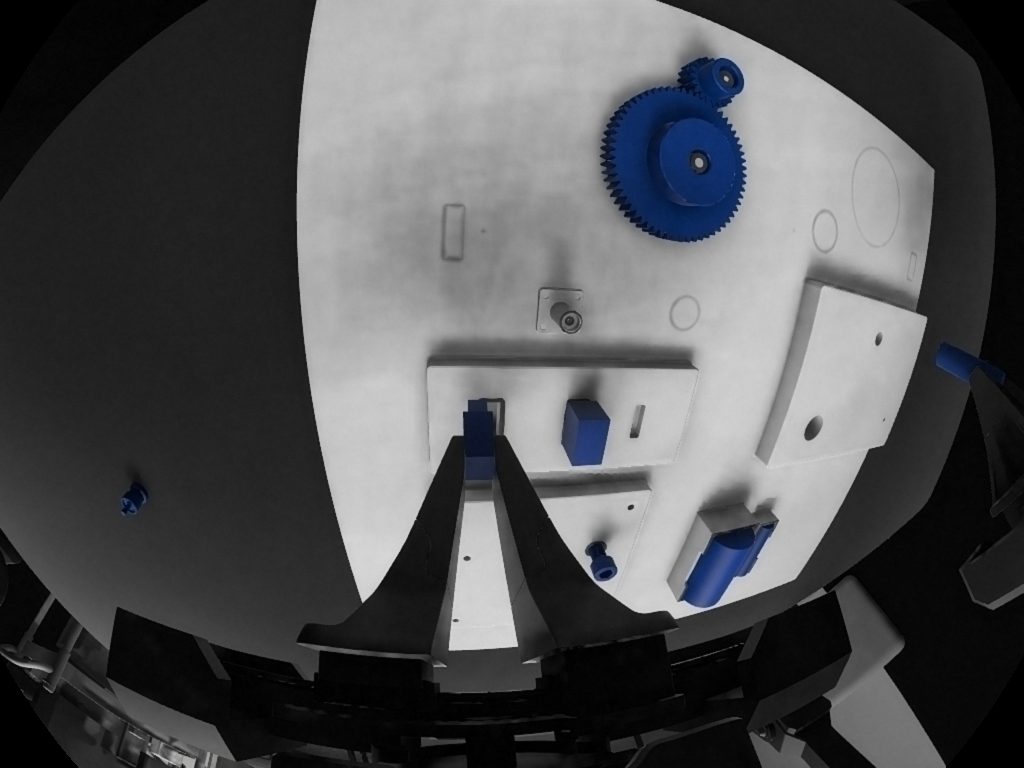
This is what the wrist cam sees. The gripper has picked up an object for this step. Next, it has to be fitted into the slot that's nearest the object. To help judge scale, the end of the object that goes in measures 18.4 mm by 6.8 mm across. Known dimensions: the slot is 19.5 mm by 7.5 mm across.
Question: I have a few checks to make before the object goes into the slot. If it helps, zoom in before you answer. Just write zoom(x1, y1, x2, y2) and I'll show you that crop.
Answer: zoom(350, 360, 530, 540)
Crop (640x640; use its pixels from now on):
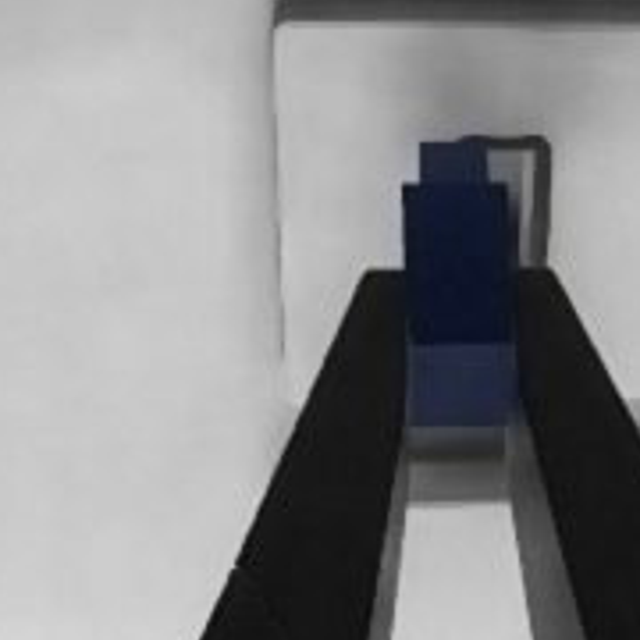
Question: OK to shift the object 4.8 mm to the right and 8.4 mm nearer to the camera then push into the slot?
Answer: No. That move goes the wrong way. Swing the object's tail end 3 degrees to the right and 4 degrees nearer to the camera, pivoting on its leading end. Move the object 4.8 mm to the right and 8.4 mm further from the camera. Then push it straight in.
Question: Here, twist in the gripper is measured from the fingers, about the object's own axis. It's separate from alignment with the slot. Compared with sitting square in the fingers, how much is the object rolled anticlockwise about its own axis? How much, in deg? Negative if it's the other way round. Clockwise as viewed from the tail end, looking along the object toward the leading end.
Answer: 1
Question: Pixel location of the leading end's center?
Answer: (452, 217)
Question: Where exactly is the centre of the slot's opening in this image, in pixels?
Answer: (499, 227)
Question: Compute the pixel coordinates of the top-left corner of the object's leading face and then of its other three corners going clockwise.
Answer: (418, 141), (486, 140), (483, 288), (420, 289)
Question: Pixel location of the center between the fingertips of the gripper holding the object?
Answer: (447, 296)
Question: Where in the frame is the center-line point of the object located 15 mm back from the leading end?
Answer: (456, 306)
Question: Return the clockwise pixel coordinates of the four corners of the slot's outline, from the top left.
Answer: (468, 150), (536, 150), (527, 299), (463, 300)
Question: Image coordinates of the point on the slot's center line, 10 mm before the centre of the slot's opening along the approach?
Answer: (507, 273)
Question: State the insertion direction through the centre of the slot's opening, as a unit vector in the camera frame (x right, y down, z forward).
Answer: [-0.14, -0.41, 0.90]
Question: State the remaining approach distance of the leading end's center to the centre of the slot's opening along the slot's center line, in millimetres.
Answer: 11.0 mm
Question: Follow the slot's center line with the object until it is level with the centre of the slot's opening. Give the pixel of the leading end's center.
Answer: (446, 168)
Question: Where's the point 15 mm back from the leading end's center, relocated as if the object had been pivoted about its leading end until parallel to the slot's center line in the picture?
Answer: (462, 295)
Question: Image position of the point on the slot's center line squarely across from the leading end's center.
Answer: (508, 278)
